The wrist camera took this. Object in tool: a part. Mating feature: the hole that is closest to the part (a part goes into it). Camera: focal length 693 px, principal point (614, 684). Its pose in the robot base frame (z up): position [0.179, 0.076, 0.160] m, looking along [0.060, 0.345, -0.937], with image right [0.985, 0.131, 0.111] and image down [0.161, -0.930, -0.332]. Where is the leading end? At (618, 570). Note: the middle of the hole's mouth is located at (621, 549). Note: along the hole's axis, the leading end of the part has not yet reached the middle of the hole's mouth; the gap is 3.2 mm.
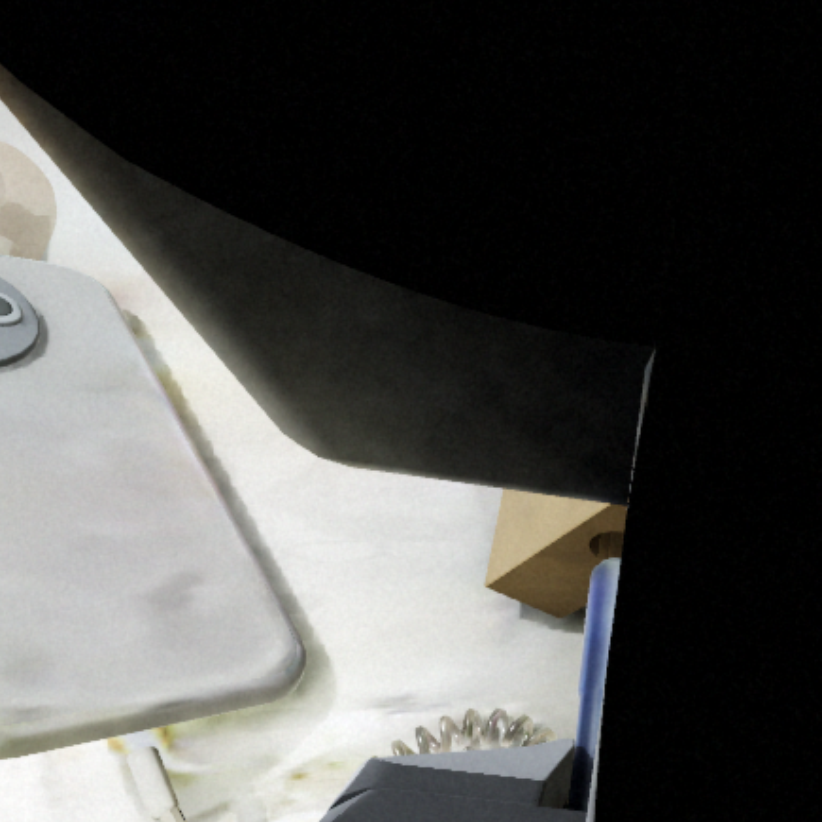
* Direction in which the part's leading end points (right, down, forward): [0.08, -0.89, 0.45]
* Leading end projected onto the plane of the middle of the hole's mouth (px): (619, 558)
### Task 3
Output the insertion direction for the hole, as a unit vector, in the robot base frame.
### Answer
[-0.02, 1.00, 0.00]
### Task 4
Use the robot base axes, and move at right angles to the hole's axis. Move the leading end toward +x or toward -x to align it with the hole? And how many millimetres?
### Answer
-x, 0.3 mm
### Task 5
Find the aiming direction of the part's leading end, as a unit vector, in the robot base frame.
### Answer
[-0.04, 0.99, -0.12]
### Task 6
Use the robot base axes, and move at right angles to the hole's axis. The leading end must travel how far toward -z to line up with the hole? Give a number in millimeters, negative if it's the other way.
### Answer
-4.2
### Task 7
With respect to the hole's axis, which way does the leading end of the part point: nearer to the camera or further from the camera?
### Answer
Further
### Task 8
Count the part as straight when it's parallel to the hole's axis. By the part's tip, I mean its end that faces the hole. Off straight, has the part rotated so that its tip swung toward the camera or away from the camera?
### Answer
Away from the camera
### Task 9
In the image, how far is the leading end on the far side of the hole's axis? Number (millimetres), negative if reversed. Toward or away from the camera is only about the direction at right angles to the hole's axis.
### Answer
+4.2
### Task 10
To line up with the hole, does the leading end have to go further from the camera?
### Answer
No
